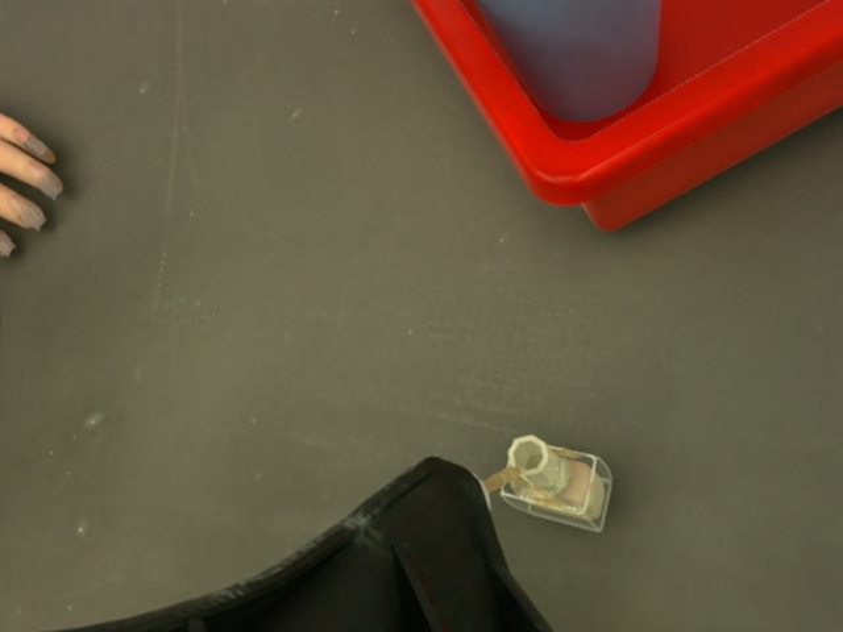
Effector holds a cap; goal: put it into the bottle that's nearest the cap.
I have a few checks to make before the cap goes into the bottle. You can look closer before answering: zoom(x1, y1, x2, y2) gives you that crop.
zoom(420, 380, 560, 520)
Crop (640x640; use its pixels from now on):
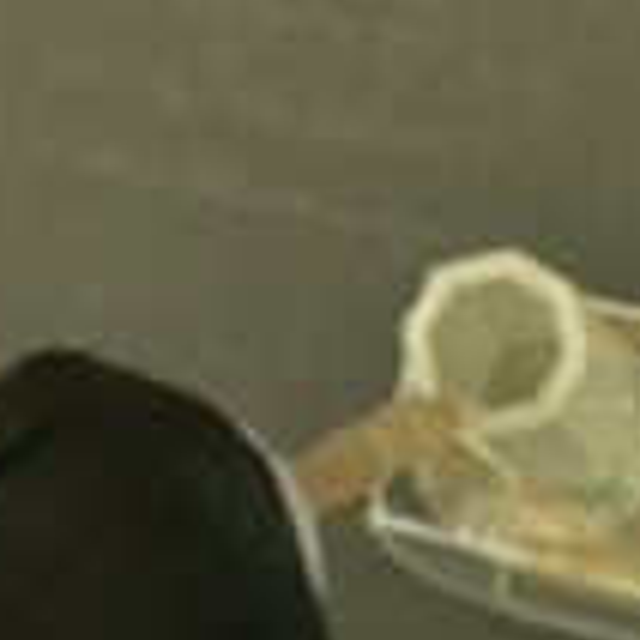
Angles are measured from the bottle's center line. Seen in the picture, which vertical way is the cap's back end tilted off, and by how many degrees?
Down, 24.4°
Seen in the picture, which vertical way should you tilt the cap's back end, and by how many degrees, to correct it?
Up, 24.4°
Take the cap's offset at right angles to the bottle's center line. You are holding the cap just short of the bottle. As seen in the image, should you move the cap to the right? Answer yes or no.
Yes
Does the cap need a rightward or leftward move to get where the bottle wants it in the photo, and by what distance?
Rightward, 3 mm
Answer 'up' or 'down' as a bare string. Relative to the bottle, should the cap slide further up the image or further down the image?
up
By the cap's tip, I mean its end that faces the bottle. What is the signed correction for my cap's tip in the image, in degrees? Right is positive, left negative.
-17.4°
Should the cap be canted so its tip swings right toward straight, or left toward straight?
Left
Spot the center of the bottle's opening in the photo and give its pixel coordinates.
(495, 343)
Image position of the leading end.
(446, 410)
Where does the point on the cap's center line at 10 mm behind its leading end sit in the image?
(360, 457)
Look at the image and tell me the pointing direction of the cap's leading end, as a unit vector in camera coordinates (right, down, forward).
[0.58, -0.09, 0.81]
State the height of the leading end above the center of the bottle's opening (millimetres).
3
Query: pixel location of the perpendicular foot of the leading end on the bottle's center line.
(485, 333)
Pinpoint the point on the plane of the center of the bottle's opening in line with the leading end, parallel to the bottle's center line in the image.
(456, 419)
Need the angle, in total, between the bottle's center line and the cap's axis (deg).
30.6
